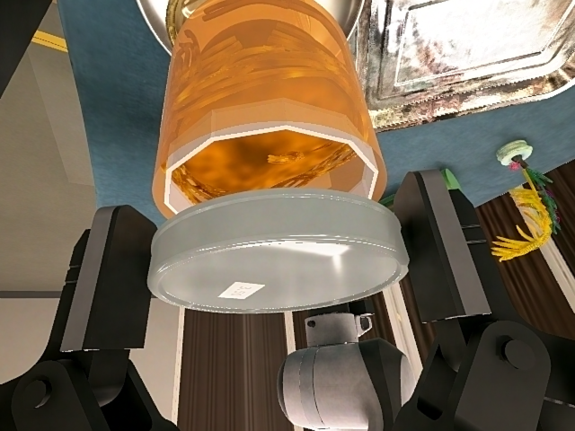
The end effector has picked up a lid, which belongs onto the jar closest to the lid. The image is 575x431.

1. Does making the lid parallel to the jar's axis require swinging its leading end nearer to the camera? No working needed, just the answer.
Yes
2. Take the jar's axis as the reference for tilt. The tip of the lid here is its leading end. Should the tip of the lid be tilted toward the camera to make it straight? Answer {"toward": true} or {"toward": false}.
{"toward": true}
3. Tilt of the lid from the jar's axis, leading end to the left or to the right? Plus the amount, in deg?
1° right
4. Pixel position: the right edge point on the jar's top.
(373, 194)
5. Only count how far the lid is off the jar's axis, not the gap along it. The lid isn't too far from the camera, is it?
Yes, it is.
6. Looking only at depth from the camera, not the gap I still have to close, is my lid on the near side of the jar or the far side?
It's on the far side.
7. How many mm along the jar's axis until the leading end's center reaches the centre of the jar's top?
18.7 mm
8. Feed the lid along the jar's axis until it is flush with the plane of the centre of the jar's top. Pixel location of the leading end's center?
(275, 209)
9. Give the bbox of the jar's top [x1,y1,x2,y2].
[164, 127, 377, 241]
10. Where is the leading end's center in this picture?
(279, 254)
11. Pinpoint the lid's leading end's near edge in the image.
(274, 187)
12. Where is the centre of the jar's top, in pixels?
(273, 202)
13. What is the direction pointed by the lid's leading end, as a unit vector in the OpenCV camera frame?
[-0.08, -0.87, 0.49]
